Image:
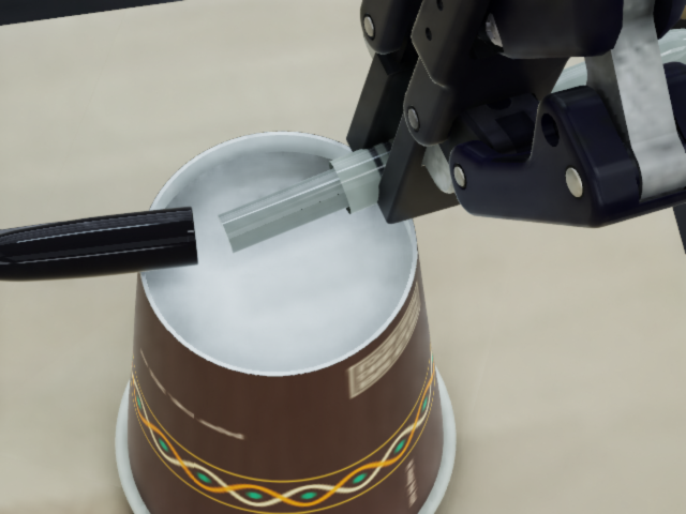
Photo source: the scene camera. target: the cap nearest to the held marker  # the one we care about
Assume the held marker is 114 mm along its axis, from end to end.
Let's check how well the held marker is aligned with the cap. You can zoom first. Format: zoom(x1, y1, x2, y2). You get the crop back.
zoom(120, 110, 370, 360)
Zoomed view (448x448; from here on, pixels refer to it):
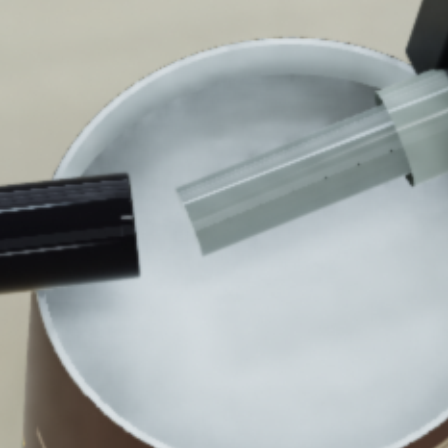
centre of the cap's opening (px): [135, 224]
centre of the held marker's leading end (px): [189, 222]
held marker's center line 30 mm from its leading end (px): [418, 129]
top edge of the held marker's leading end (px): [175, 188]
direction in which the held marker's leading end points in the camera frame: [-0.92, 0.38, -0.10]
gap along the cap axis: 6 mm
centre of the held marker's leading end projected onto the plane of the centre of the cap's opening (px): [135, 229]

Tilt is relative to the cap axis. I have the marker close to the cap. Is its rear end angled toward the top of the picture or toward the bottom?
Top

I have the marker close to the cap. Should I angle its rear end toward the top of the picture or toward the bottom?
Bottom

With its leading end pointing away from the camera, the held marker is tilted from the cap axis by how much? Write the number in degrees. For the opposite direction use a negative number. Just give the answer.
-2
